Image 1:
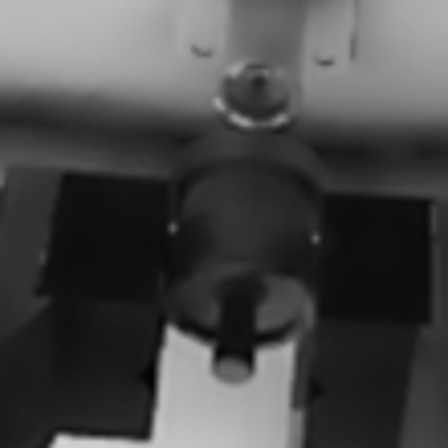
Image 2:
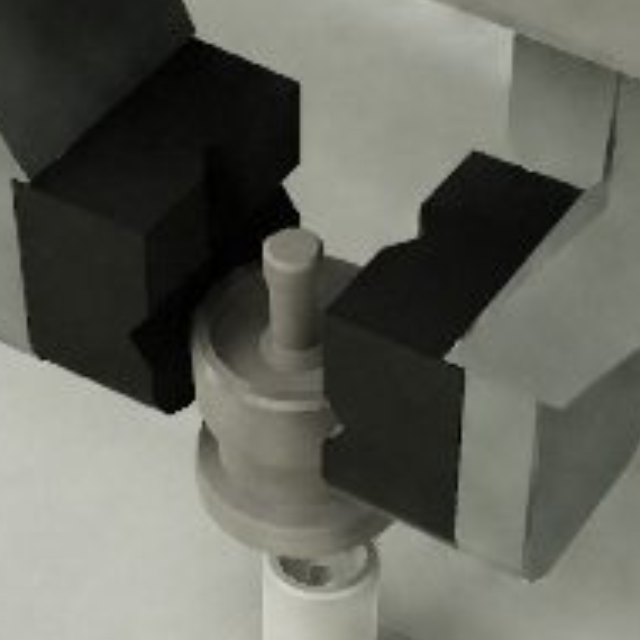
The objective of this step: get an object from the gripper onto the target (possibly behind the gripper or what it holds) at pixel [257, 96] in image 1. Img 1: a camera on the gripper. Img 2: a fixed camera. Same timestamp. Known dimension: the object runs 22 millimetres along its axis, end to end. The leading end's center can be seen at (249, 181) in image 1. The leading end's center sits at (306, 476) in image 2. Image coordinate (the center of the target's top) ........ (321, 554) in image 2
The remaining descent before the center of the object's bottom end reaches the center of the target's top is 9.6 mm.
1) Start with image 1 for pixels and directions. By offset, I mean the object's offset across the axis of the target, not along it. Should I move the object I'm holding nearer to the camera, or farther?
I should move it nearer.
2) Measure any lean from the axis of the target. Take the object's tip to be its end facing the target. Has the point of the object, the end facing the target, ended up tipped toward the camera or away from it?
Toward the camera
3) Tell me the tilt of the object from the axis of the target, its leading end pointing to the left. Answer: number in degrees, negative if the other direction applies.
1
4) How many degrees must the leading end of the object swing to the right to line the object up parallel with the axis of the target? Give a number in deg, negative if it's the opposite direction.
1
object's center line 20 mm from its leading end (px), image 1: (234, 356)
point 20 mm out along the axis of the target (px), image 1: (241, 239)
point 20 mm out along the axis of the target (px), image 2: (327, 340)
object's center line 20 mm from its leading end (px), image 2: (294, 268)
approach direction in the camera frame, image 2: [-0.05, 0.71, 0.70]
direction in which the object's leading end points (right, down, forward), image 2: [0.00, 0.63, 0.78]
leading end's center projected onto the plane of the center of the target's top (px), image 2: (304, 574)
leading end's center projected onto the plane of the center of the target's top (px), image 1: (257, 115)
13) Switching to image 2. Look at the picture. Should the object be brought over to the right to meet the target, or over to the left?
right
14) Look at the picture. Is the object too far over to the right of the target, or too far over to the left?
left
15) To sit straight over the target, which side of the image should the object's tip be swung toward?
Left
